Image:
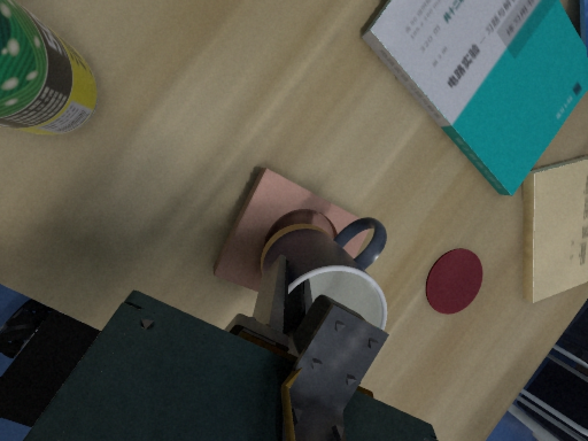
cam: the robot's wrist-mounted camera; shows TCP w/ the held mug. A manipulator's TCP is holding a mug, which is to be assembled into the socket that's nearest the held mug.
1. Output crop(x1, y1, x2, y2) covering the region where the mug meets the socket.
crop(190, 160, 390, 360)
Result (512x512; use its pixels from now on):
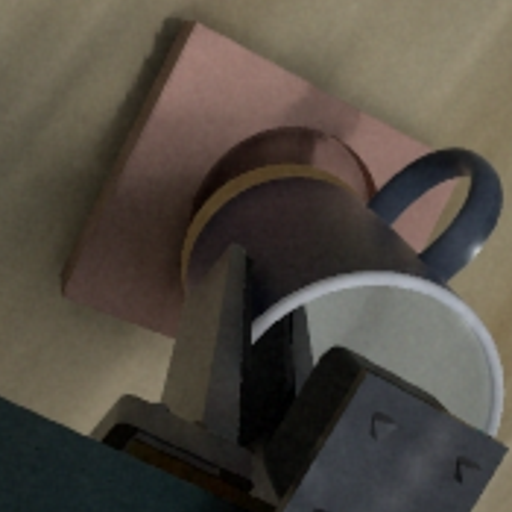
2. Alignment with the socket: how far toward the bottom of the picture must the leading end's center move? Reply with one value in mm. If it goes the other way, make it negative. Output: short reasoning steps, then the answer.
Leading end at [282, 261], socket at [288, 226]
Gap along the axis ≈ 6.6 mm
Pushed straight in, it lands at [277, 255]
Its miss has a component of 28.5 px toward the bottom of the picture
Scale that way ≈ 2.48 px/mm
Offset = 28.5 / 2.48 = 11.5 mm
So: -11.5
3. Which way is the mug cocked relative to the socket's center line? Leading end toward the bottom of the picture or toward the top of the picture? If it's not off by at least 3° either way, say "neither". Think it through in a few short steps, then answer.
Leading end at [282, 261]
50 mm back along its center line: [313, 322]
If it were straight, that would be at [329, 311]
The difference has a component of 9.8 px toward the bottom of the picture
At about 2.98 px/mm, that's 9.8 / 2.98 = 3.3 mm
Its tail end leans asin(3.3 / 50) = 4° that way, so its leading end points toward the top of the picture
So: Up
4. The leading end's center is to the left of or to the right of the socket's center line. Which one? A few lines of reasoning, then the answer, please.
Leading end at [282, 261], socket at [288, 226]
Gap along the axis ≈ 6.6 mm
Pushed straight in, it lands at [277, 255]
Its miss has a component of 10.6 px to the left
Scale that way ≈ 2.47 px/mm
Offset = 10.6 / 2.47 = 4.3 mm
So: Left
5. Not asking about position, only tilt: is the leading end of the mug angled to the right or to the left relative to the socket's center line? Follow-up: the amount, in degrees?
Right, 6°
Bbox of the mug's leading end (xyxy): [181, 163, 378, 352]
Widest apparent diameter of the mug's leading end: 202 px
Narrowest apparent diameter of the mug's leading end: 184 px
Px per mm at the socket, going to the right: 2.5
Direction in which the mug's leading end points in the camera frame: [-0.17, -0.25, 0.95]
